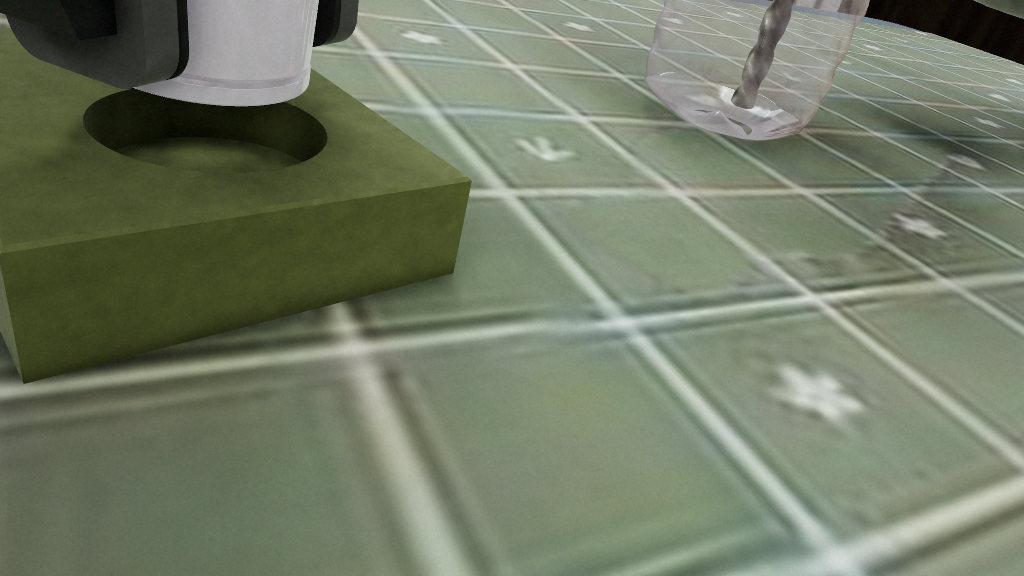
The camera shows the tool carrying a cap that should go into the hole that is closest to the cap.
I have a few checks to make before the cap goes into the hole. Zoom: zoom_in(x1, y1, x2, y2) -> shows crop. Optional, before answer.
zoom_in(0, 0, 490, 490)
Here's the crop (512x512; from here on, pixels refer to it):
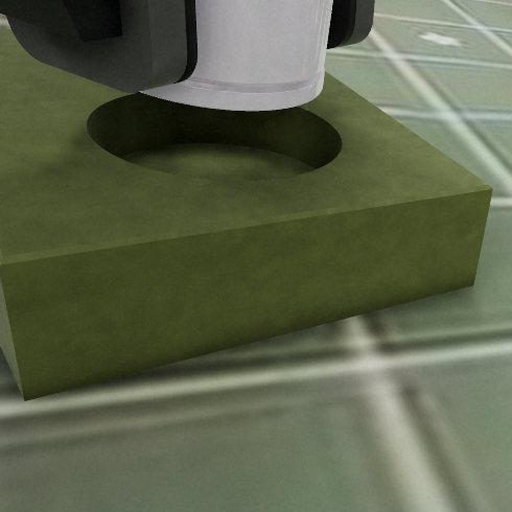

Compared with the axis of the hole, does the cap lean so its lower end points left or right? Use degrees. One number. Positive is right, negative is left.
-3

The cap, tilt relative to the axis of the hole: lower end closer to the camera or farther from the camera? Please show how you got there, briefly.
If it were straight, the cap would be seen about 72° from end-on
It's seen about 70° from end-on
Its top leans 72 - 70 = 2° closer to the camera, so its lower end points farther from the camera
Answer: farther

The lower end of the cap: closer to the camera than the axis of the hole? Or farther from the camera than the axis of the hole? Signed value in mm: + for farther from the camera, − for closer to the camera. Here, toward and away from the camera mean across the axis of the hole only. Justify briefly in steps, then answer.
Lower end at (209, 65), hole at (222, 129)
Gap along the axis ≈ 9.8 mm
Pushed straight in, it lands at (210, 130)
Its miss has a component of 1.3 px closer to the camera
Scale that way ≈ 2.53 px/mm
Offset = 1.3 / 2.53 = 0.5 mm
Answer: -0.5
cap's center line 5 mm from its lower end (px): (211, 30)
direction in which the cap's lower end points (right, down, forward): [-0.27, 0.81, 0.52]
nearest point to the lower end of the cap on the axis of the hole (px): (221, 65)
